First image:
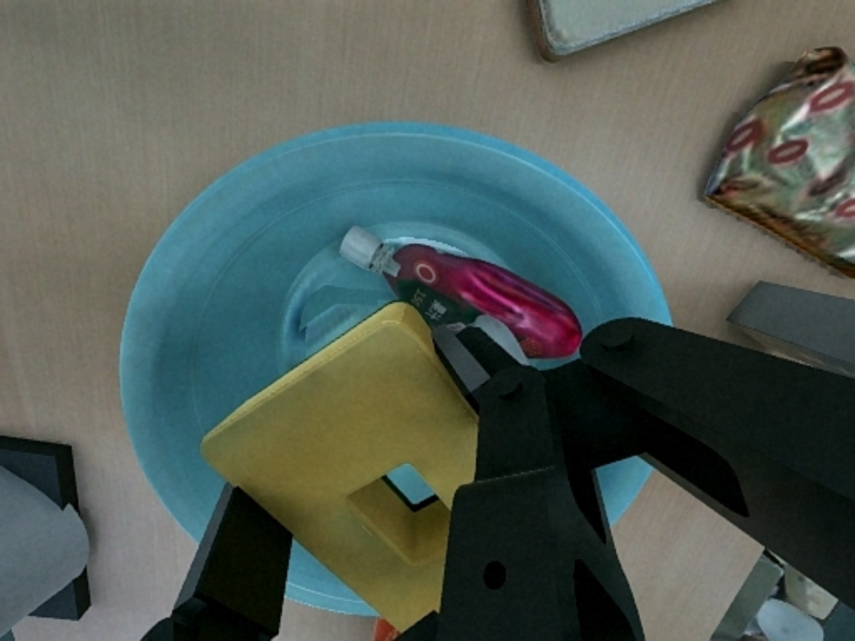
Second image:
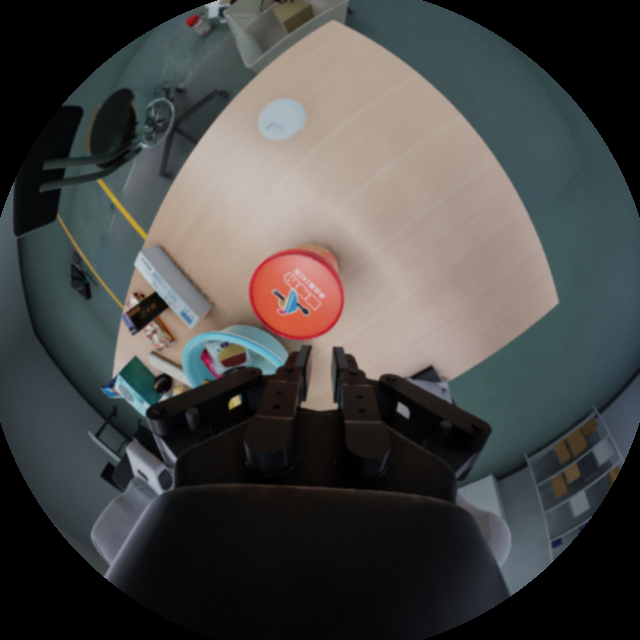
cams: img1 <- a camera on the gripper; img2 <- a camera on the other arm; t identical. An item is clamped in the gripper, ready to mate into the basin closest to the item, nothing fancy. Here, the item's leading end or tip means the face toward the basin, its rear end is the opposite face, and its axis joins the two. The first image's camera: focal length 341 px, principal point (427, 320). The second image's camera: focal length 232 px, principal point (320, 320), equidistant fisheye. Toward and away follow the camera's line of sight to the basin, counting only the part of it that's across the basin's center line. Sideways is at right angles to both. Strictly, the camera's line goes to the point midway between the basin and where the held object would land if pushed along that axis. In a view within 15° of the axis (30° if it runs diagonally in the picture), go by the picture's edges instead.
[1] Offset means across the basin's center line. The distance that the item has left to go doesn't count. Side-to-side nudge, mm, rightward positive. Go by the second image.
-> 3.9 mm
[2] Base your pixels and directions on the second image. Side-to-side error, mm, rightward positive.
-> -3.9 mm
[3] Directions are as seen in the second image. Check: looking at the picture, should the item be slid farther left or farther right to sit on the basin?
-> Farther right
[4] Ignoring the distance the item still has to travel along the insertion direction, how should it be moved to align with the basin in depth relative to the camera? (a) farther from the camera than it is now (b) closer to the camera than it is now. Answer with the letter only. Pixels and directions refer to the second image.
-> b
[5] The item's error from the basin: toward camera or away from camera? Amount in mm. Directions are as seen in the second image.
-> Away from camera, 10.3 mm.
